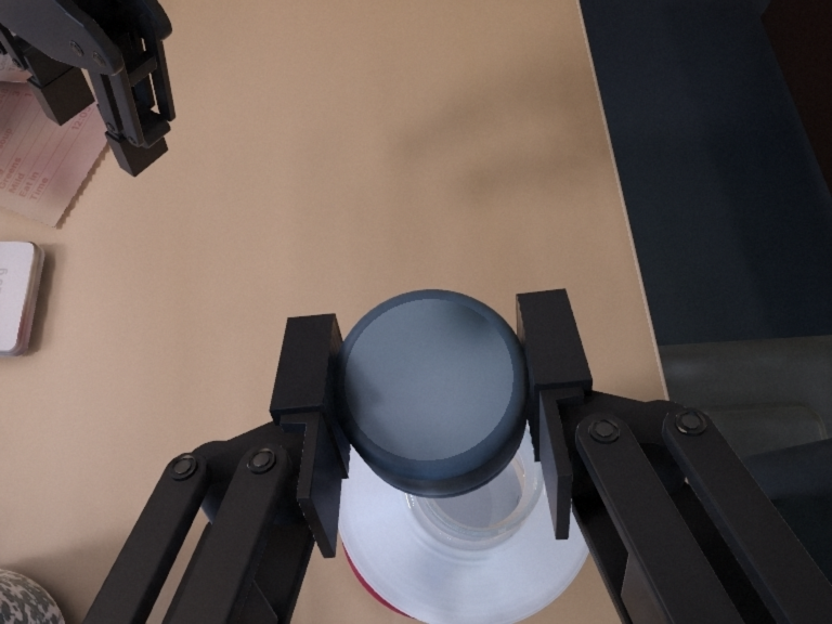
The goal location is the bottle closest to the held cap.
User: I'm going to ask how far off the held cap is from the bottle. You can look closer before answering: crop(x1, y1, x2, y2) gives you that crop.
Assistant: crop(270, 270, 590, 590)
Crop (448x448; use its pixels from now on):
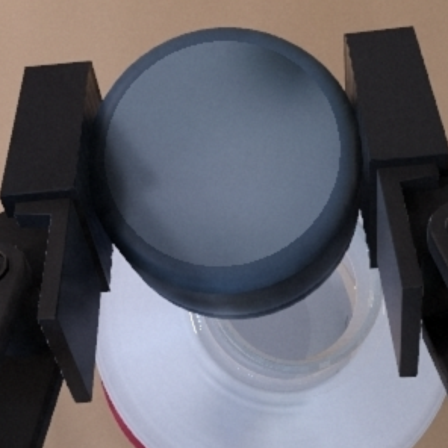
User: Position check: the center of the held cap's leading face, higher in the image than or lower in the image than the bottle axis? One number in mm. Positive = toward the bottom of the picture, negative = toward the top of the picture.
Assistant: -8.8
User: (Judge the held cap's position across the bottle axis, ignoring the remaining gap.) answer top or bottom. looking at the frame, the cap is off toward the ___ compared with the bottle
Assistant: top
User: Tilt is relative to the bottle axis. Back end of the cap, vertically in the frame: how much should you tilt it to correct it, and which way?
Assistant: 6°, down
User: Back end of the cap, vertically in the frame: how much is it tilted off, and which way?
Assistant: 6°, up
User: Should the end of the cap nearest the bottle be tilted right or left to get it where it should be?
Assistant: left
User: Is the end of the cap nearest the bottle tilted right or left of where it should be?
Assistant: right
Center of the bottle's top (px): [296, 278]
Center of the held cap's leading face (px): [234, 193]
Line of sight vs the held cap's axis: 17 degrees
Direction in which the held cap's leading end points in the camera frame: [0.12, 0.41, 0.90]
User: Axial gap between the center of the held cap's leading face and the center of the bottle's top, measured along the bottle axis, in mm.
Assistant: Unclear when looking along the axis: roughly 13 to 27 mm. A side view would help.
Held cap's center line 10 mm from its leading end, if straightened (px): [237, 177]
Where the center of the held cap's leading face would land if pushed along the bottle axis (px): [230, 214]
